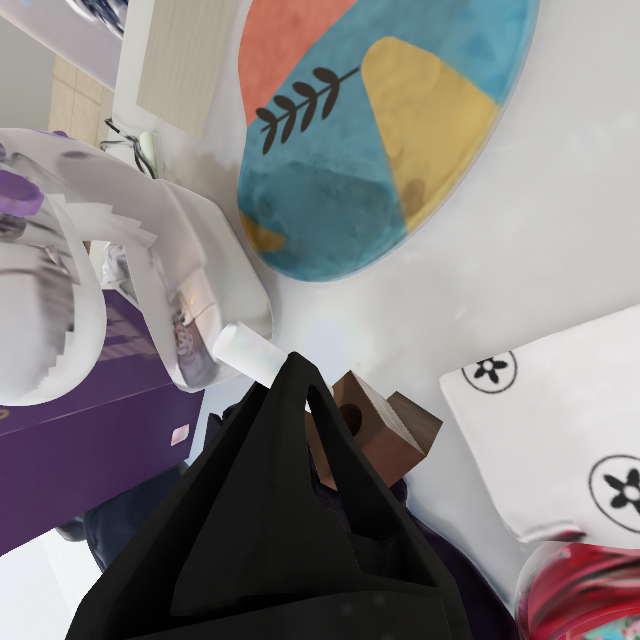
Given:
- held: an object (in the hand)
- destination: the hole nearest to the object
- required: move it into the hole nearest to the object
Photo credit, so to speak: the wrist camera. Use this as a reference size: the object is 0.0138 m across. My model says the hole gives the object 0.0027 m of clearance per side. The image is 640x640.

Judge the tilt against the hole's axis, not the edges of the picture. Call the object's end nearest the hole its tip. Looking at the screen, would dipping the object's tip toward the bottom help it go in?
Yes
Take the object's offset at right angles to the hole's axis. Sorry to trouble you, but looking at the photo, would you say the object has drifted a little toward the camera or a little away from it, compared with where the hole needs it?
toward
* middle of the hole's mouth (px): [345, 422]
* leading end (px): [321, 399]
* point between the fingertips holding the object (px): [290, 367]
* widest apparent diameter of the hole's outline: 41 px
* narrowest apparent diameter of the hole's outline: 29 px
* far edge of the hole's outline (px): [333, 414]
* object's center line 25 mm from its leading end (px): [279, 371]
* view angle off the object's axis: 49°
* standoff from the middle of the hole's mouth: 25.3 mm
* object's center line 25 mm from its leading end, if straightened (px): [279, 369]
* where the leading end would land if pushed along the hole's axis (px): [355, 423]
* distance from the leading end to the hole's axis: 6.1 mm
